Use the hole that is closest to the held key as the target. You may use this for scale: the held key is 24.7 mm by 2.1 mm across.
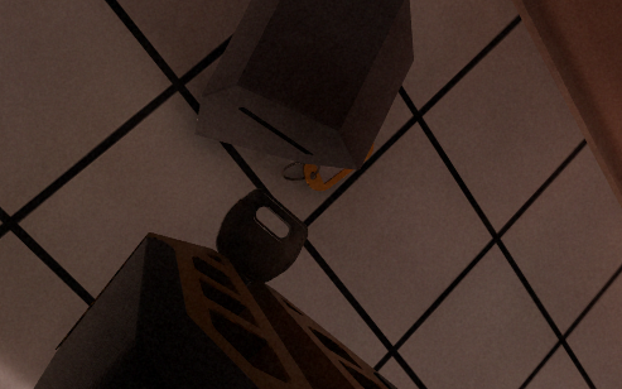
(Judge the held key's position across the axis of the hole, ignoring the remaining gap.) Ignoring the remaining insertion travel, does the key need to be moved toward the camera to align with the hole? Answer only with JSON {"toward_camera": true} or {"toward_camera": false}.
{"toward_camera": true}

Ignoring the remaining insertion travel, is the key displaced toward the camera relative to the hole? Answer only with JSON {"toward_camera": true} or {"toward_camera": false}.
{"toward_camera": false}

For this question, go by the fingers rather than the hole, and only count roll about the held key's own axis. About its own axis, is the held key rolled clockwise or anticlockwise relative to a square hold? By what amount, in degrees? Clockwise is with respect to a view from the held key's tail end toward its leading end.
9° anticlockwise
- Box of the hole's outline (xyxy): [237, 107, 314, 155]

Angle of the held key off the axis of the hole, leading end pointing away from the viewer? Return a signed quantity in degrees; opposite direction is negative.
3

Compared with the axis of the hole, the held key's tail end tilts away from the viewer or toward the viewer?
Toward

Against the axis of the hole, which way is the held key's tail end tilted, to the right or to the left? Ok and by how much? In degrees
13° left

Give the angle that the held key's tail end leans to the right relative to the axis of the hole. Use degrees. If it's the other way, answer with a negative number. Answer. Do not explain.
-13
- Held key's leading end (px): (285, 207)
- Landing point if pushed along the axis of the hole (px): (311, 155)
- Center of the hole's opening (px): (277, 132)
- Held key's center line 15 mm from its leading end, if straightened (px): (262, 252)

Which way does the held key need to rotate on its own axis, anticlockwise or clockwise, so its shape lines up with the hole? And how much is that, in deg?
17° clockwise
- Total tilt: 13°
